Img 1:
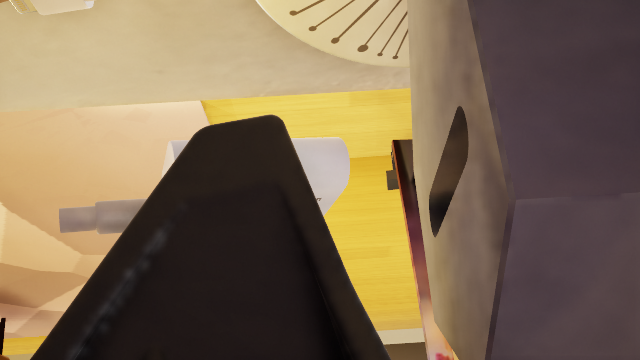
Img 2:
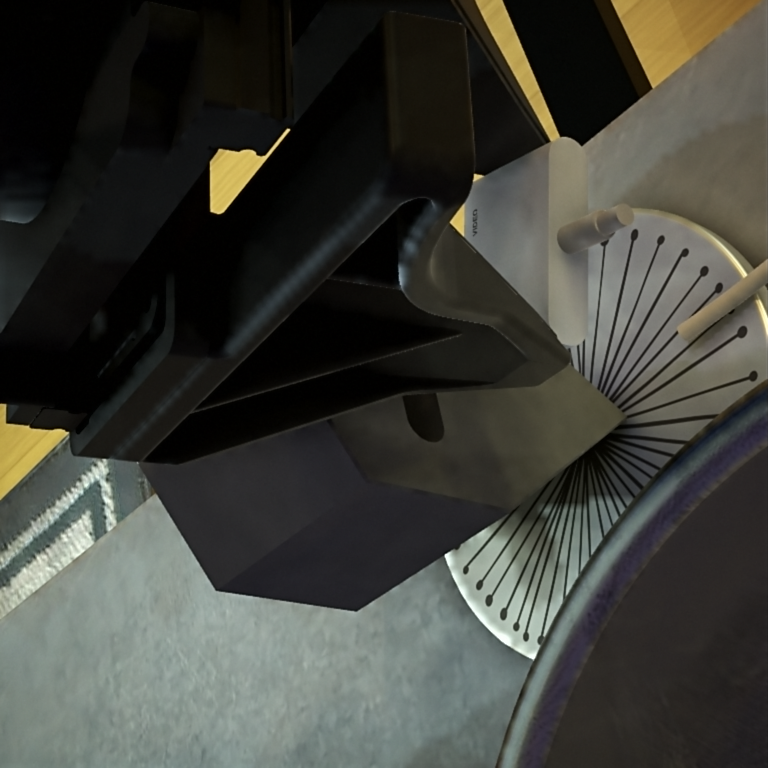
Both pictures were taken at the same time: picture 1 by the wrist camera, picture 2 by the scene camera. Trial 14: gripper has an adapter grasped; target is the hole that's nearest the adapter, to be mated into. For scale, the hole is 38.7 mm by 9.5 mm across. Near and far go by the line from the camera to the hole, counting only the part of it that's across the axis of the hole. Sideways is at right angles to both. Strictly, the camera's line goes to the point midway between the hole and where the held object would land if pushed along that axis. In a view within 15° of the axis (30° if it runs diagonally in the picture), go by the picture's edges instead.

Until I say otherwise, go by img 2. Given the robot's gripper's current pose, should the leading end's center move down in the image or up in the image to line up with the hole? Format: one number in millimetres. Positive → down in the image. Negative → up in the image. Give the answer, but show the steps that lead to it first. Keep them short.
Leading end at [481, 277], hole at [410, 355]
Gap along the axis ≈ 23.6 mm
Pushed straight in, it lands at [401, 340]
Its miss has a component of 17.4 px up in the image
Scale that way ≈ 5.15 px/mm
Offset = 17.4 / 5.15 = 3.4 mm
So: +3.4
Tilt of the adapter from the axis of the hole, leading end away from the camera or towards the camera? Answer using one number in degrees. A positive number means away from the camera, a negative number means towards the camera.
+20
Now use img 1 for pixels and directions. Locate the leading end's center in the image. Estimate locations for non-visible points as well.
[311, 204]
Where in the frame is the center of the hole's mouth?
[445, 180]
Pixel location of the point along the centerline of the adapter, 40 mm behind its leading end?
[67, 219]
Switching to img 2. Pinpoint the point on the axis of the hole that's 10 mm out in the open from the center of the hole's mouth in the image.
[444, 329]
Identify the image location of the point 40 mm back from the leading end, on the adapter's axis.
[621, 217]
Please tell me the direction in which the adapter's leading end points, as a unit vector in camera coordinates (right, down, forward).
[-0.53, 0.19, 0.83]
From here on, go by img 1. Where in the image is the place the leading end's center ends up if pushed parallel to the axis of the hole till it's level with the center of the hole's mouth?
[444, 196]
